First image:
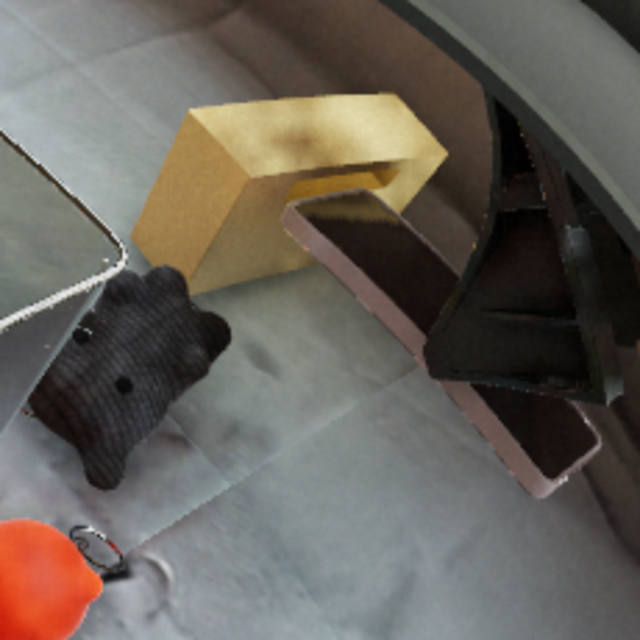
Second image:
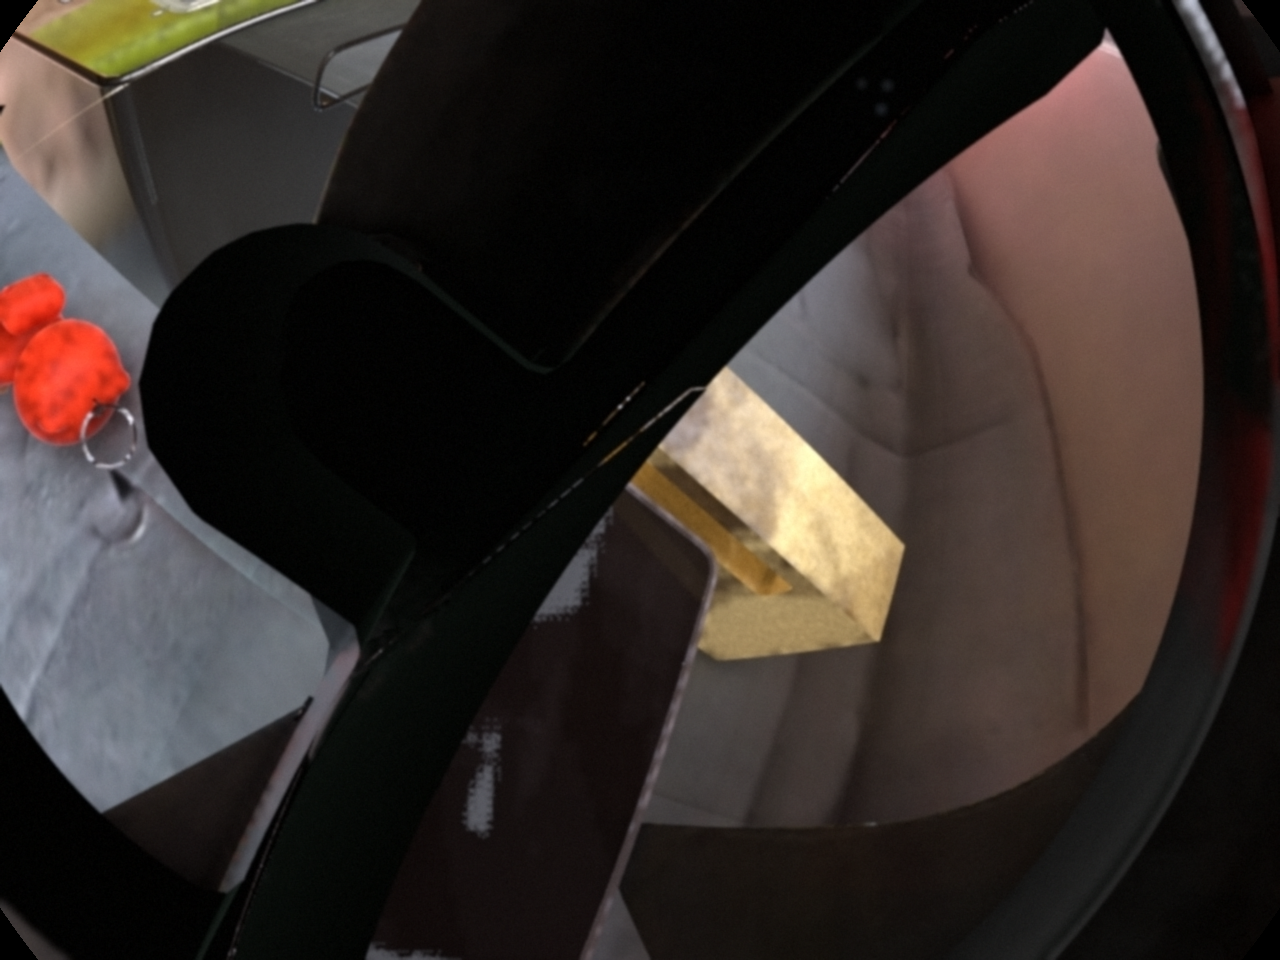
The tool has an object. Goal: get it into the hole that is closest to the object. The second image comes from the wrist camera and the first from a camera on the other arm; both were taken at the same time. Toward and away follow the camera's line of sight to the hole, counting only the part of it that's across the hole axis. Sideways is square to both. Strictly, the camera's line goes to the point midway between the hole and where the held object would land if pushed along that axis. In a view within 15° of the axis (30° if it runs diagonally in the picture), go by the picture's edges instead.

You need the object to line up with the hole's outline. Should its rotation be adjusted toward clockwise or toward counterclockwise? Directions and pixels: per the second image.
It should be adjusted toward counterclockwise.

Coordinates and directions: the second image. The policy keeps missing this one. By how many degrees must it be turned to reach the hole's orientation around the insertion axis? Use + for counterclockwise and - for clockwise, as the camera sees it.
6°

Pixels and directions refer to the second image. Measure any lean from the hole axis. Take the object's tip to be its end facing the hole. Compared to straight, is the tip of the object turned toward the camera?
No

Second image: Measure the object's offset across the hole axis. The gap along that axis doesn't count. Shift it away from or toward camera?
Away

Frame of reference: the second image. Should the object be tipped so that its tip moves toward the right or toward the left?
Its tip should move toward the right.

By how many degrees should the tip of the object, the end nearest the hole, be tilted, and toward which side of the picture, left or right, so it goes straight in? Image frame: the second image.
9° to the right

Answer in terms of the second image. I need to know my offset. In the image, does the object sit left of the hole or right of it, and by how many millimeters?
Left of it, 18 mm
